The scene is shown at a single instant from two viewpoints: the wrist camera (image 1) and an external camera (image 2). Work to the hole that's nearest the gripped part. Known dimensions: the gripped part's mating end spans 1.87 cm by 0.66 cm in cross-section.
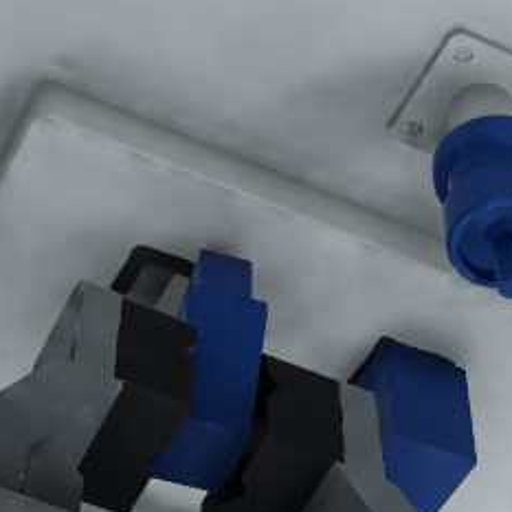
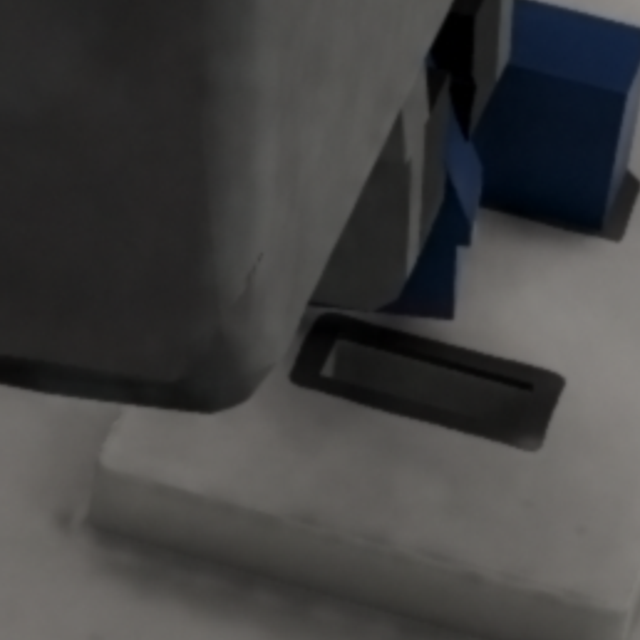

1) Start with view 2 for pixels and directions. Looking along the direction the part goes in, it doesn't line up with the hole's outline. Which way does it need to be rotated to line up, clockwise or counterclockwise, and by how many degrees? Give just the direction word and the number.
clockwise 9

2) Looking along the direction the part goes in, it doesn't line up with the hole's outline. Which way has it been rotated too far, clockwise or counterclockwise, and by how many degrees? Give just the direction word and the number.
counterclockwise 9

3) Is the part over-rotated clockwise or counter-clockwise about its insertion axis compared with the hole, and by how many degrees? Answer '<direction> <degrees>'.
counter-clockwise 9

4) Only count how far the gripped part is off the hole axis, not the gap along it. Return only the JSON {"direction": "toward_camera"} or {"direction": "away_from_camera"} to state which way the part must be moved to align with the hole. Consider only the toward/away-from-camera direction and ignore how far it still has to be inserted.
{"direction": "toward_camera"}

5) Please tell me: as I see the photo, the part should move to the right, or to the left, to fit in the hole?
To the right

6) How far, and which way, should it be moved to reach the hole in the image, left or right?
7.7 mm right

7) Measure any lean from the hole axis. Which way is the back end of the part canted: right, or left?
It's canted left.

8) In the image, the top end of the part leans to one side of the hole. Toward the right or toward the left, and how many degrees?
Toward the left, 6°

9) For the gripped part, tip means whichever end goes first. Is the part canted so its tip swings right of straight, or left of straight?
Right
